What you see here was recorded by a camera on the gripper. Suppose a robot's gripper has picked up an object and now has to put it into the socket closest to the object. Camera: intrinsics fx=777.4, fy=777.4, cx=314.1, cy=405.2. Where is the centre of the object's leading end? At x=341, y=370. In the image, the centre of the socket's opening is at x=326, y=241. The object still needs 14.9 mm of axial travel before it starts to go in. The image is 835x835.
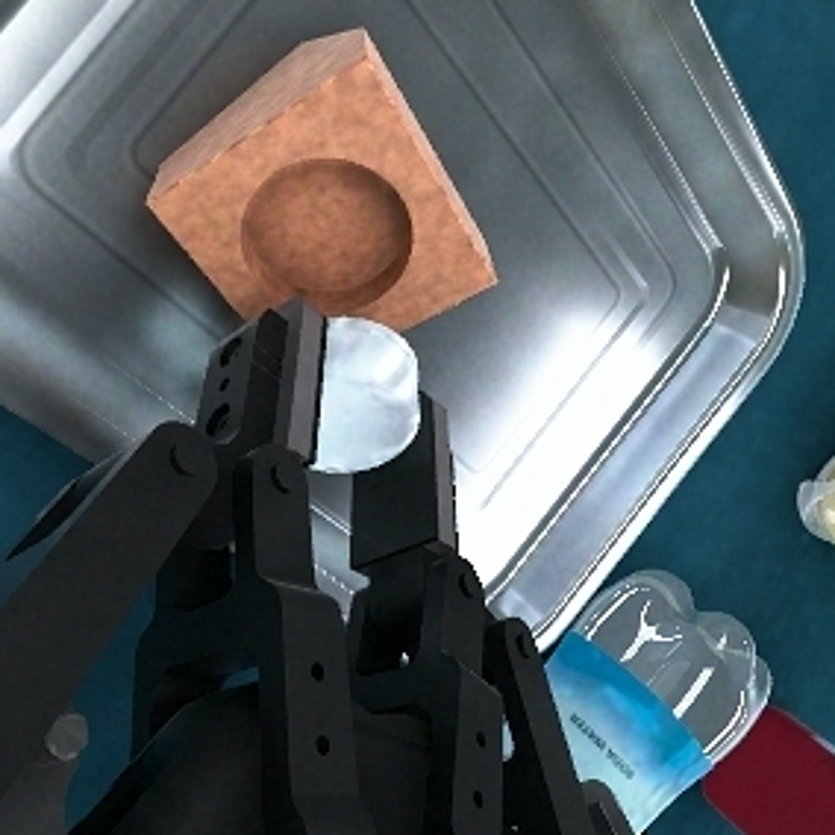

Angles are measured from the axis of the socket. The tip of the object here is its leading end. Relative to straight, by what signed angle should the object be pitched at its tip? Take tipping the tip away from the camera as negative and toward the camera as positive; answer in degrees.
-9°

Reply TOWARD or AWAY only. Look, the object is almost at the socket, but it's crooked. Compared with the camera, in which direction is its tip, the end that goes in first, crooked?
TOWARD

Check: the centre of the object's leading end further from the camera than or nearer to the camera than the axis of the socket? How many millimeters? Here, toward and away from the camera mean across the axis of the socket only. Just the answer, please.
Further, 23.1 mm

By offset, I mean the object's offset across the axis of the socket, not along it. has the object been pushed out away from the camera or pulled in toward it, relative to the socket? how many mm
pushed out away from the camera, 23.1 mm
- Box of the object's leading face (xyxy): [267, 315, 416, 419]
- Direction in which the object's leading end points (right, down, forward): [0.00, -0.75, 0.66]
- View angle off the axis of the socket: 27°
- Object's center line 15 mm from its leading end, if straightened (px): x=342, y=415
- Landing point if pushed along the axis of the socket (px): x=341, y=332
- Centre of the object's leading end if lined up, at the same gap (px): x=325, y=277
